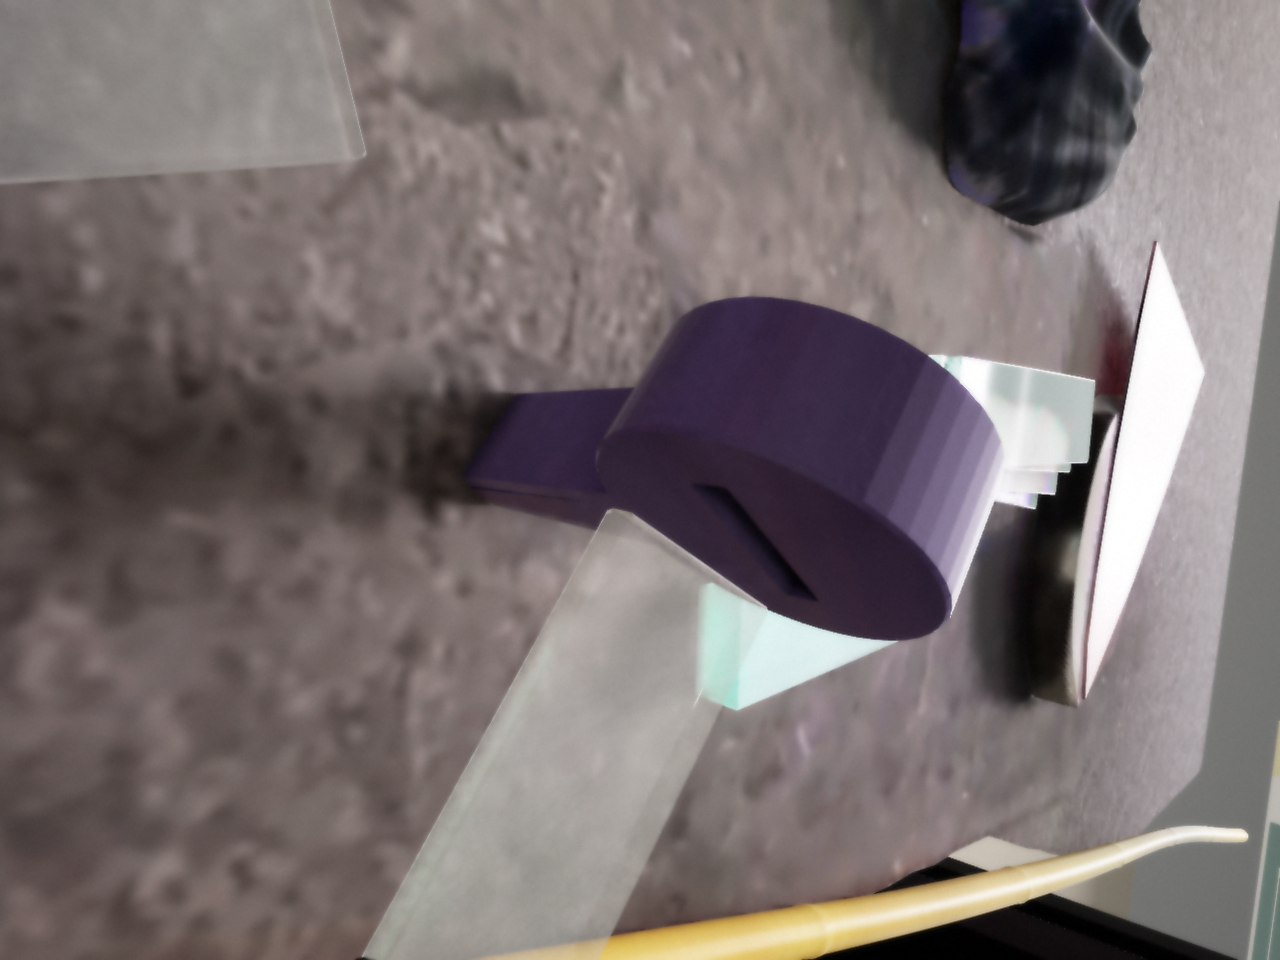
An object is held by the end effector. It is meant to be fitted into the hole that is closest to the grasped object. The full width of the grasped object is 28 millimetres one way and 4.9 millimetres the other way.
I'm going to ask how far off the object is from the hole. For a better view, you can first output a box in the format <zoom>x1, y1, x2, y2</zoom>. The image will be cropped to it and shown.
<zoom>190, 180, 970, 960</zoom>
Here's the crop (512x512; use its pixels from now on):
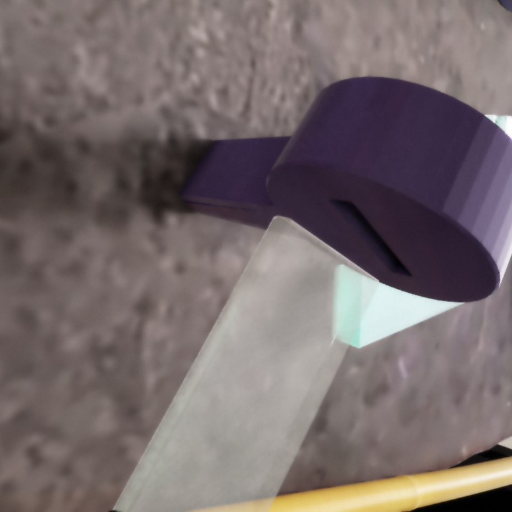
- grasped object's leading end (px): (330, 249)
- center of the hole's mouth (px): (373, 240)
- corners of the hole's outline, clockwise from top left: (327, 198), (352, 201), (413, 277), (390, 271)
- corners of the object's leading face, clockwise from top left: (274, 213), (288, 217), (381, 282), (366, 276)
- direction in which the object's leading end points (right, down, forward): [0.47, -0.86, 0.21]
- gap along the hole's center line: 8 mm
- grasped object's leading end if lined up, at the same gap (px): (357, 271)
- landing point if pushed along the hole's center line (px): (347, 217)
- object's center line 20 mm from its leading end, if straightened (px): (283, 341)

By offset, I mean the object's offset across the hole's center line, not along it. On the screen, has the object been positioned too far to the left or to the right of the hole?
It has been positioned too far to the left.

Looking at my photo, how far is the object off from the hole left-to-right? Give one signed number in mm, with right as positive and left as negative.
-7 mm

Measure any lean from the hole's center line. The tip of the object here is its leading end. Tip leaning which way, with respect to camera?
Toward the camera.

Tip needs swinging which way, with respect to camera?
Away from the camera.

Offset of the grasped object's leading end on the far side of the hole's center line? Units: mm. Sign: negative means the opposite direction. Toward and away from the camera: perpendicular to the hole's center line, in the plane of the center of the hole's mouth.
-5

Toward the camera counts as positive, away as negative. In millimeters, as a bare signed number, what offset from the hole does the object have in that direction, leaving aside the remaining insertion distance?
5

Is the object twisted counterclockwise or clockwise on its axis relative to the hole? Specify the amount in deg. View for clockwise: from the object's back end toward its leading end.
9° counterclockwise
